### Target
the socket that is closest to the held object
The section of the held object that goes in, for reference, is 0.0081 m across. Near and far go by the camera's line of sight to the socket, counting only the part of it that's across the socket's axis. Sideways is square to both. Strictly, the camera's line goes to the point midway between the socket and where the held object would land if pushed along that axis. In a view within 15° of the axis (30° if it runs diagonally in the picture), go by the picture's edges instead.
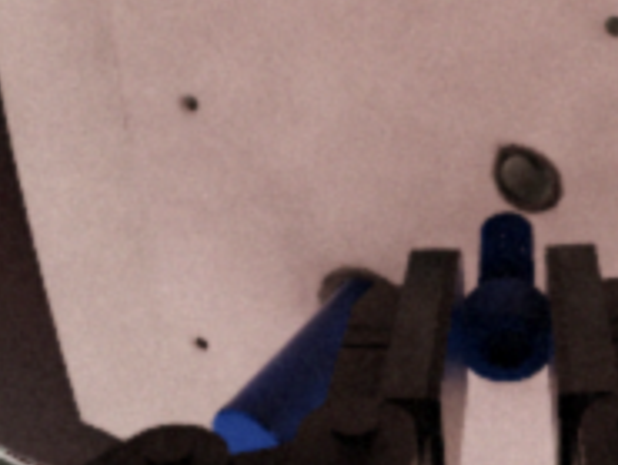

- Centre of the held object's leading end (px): [506, 231]
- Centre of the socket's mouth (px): [525, 179]
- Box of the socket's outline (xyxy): [500, 155, 551, 203]
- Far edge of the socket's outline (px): [512, 196]
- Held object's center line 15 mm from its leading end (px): [506, 290]
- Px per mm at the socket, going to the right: 6.2
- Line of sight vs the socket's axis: 37 deg
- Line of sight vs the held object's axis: 35 deg
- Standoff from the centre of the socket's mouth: 11.6 mm
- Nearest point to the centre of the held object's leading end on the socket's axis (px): [497, 215]
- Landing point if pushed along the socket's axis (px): [534, 195]
